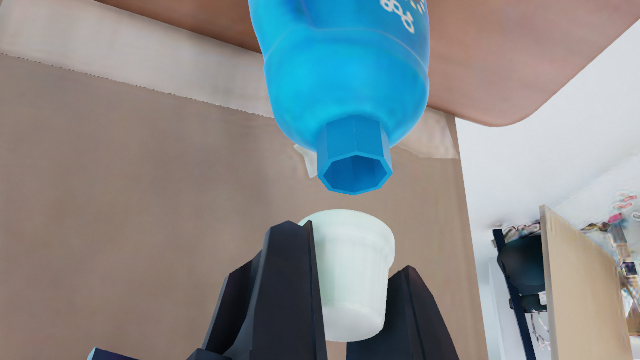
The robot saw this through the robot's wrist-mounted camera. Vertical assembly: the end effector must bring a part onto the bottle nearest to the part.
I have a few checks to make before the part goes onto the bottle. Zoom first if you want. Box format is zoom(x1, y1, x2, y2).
zoom(240, 90, 510, 360)
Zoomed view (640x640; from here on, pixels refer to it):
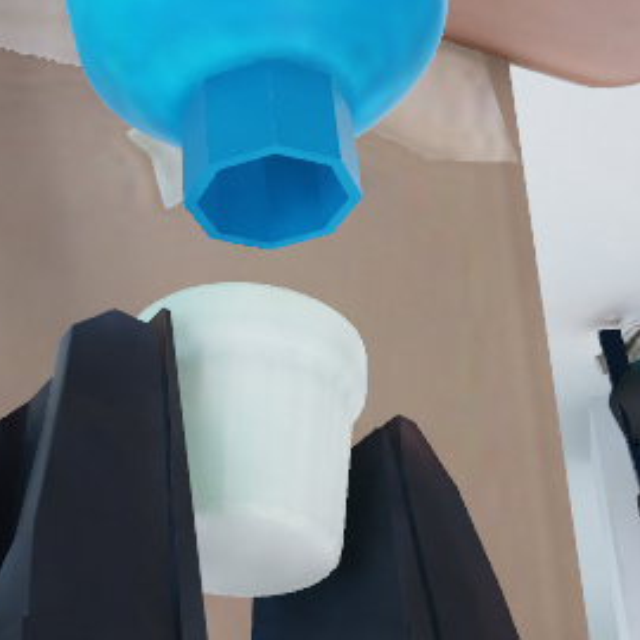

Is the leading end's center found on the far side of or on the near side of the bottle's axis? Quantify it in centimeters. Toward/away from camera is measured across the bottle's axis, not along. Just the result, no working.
Far side, 0.16 cm

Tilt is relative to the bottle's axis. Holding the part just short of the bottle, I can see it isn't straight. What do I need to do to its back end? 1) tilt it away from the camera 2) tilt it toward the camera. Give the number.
1

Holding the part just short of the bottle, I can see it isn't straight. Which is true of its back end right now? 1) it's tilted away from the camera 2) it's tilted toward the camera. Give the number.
2

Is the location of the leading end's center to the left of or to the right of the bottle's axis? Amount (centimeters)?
Left, 0.43 cm

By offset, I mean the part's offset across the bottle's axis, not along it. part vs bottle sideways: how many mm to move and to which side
4.3 mm, right

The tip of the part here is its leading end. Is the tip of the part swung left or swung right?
It's swung right.

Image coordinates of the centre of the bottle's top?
(273, 200)

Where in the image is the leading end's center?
(245, 348)

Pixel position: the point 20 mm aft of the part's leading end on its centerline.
(235, 521)

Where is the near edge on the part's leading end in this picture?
(239, 277)

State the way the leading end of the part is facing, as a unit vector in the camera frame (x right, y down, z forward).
[0.08, -0.77, 0.63]

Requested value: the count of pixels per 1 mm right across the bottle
8.7

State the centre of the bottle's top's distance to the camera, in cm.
13.9 cm

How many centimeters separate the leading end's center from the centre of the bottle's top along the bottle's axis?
1.83 cm

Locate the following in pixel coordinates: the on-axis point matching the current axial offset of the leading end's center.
(284, 339)

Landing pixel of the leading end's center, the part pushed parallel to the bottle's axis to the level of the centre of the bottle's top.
(236, 211)
